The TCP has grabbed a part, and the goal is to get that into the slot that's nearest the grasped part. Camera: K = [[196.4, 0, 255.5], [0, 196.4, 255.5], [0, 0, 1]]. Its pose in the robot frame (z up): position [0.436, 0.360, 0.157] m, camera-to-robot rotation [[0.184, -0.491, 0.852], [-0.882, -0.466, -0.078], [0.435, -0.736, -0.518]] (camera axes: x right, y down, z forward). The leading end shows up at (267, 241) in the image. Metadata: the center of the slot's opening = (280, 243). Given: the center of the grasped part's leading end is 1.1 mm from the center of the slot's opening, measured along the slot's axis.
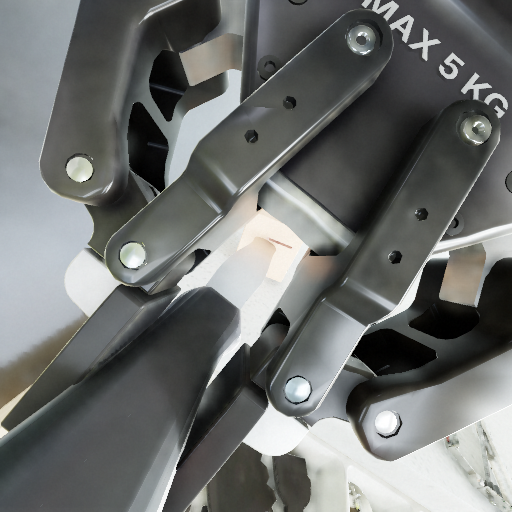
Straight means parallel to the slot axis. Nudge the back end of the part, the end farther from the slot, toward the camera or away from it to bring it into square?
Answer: Away from it
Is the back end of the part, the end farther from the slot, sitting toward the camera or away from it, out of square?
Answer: Toward the camera
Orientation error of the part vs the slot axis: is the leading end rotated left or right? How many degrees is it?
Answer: right, 3.1°
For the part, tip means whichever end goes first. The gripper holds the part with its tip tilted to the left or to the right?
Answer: The tip is tilted to the right.
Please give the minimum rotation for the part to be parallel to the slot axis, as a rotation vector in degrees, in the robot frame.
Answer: [0, -13, 7]
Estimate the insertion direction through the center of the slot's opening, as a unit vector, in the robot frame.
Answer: [1.00, 0.01, 0.00]
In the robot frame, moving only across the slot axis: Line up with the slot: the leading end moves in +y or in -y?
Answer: -y
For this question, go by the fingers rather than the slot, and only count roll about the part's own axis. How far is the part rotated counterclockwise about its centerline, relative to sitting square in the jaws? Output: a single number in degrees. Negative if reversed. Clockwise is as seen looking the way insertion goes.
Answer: 8.1
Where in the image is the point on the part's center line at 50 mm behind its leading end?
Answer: (261, 250)
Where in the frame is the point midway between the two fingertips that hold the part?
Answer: (111, 442)
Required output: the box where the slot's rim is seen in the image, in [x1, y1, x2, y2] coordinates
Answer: [268, 237, 292, 249]
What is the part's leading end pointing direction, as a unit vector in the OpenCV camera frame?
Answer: [0.19, -0.26, 0.95]
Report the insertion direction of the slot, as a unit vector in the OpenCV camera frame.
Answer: [0.17, -0.50, 0.85]
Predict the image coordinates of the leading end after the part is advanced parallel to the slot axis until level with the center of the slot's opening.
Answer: (267, 240)
